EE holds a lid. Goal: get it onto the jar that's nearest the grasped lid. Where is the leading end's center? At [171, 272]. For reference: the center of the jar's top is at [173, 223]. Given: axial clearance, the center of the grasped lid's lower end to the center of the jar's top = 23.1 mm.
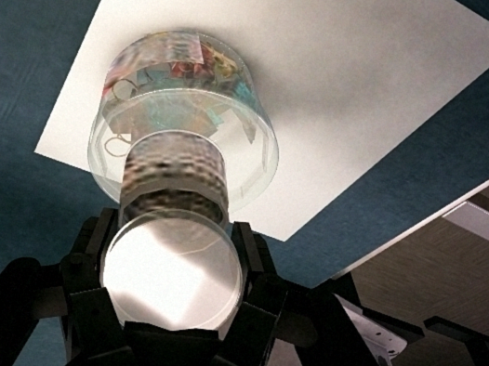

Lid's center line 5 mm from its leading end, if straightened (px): [171, 282]

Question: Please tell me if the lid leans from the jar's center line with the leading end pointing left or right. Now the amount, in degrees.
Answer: 0 deg
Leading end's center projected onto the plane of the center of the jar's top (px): [173, 226]
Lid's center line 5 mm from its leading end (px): [171, 278]
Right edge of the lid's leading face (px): [239, 274]

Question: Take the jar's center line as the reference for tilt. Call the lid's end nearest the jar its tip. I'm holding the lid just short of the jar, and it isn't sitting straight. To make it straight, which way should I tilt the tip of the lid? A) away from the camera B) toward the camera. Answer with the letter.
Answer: B
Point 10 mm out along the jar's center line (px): [172, 241]

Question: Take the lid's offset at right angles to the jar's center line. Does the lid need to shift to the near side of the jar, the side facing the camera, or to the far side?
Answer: near

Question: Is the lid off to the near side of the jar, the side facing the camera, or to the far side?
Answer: far
